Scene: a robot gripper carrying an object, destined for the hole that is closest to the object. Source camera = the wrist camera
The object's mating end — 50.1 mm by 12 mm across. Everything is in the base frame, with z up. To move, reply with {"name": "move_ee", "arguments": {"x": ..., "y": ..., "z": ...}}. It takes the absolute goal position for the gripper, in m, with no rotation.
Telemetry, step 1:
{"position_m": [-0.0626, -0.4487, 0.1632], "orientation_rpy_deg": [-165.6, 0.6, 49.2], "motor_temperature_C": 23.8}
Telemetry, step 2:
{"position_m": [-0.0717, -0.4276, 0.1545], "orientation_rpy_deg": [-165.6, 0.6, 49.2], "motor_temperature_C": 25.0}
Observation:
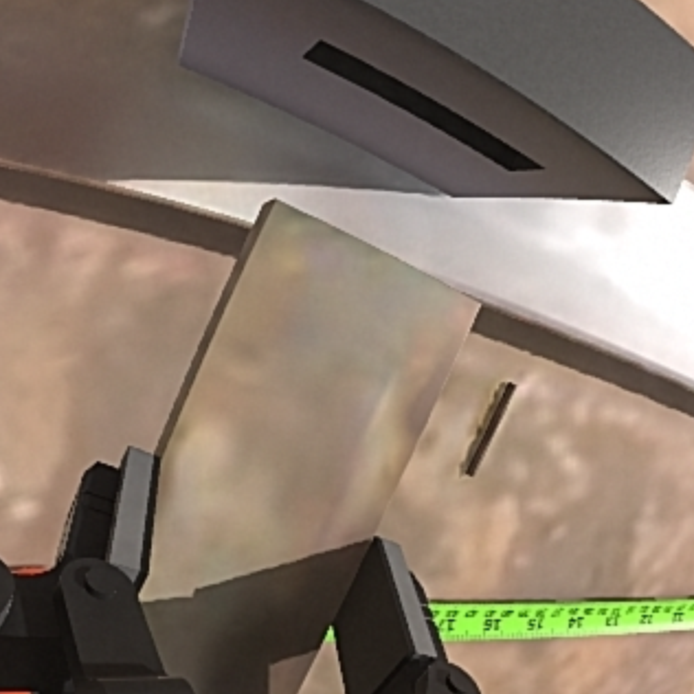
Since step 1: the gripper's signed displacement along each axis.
[-0.0091, 0.0211, -0.0087]
